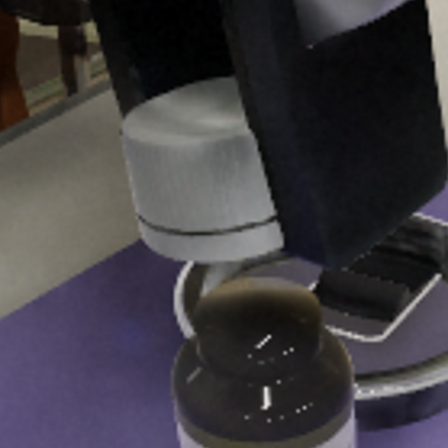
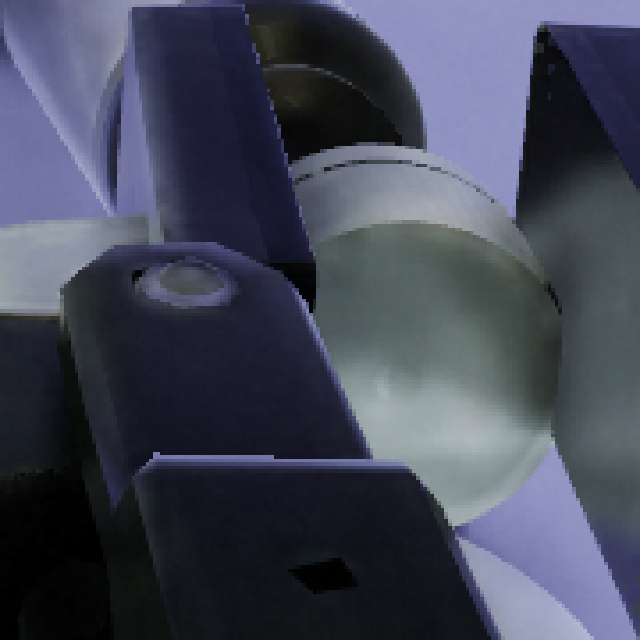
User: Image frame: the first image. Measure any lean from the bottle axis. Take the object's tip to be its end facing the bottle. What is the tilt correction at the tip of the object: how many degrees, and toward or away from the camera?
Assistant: 2° away from the camera
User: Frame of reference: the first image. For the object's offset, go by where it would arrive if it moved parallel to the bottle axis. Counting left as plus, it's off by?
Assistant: 1.8 mm
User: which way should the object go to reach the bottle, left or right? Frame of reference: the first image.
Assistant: right
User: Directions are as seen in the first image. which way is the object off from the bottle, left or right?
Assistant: left
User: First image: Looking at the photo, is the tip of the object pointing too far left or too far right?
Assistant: It's pointing too far right.
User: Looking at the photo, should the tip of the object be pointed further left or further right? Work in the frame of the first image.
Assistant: It should be pointed further left.
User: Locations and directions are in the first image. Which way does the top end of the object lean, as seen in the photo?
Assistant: Left
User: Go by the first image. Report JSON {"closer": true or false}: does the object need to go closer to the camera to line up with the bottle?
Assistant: {"closer": false}
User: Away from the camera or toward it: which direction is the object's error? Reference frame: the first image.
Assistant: Toward the camera.
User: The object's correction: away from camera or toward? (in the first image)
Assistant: Away from the camera.
